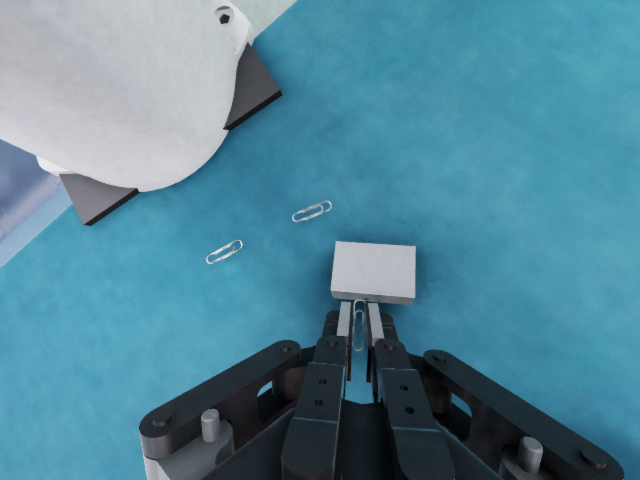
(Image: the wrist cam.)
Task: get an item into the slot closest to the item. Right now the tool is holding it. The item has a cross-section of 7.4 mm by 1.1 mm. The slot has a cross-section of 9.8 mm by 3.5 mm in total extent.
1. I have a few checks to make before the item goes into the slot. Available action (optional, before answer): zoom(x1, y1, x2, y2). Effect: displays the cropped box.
zoom(320, 270, 420, 370)
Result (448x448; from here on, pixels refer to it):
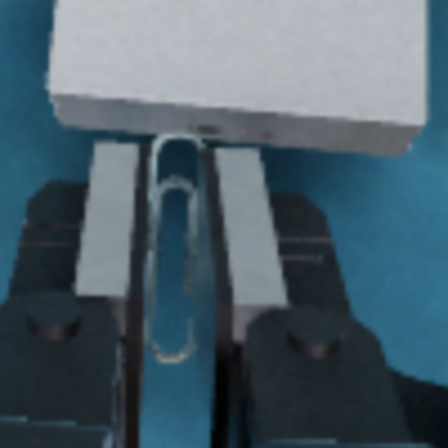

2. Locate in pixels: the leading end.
(180, 129)

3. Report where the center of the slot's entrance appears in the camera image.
(230, 132)

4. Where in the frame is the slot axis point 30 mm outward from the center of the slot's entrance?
(216, 376)

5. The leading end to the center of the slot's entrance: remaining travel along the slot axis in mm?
1 mm

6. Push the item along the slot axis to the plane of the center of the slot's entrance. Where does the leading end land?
(181, 118)

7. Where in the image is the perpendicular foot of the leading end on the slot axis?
(230, 143)

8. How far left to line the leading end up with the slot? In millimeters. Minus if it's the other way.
-6

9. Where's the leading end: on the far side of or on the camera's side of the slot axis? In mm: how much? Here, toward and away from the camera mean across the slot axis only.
Hard to tell from this view: somewhere between 9 mm to the camera's side and 2 mm to the far side. A closer look or another angle would help.

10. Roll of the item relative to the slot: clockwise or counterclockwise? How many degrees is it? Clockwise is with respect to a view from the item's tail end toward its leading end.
Hard to tell from this view: probably between 17° clockwise and 19° counterclockwise. I'd look again from closer, or from another side.

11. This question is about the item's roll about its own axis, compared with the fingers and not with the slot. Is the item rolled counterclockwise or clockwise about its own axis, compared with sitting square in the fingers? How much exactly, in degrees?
Hard to tell from this view: somewhere between 15° clockwise and 21° counterclockwise. A closer look or another angle would help.
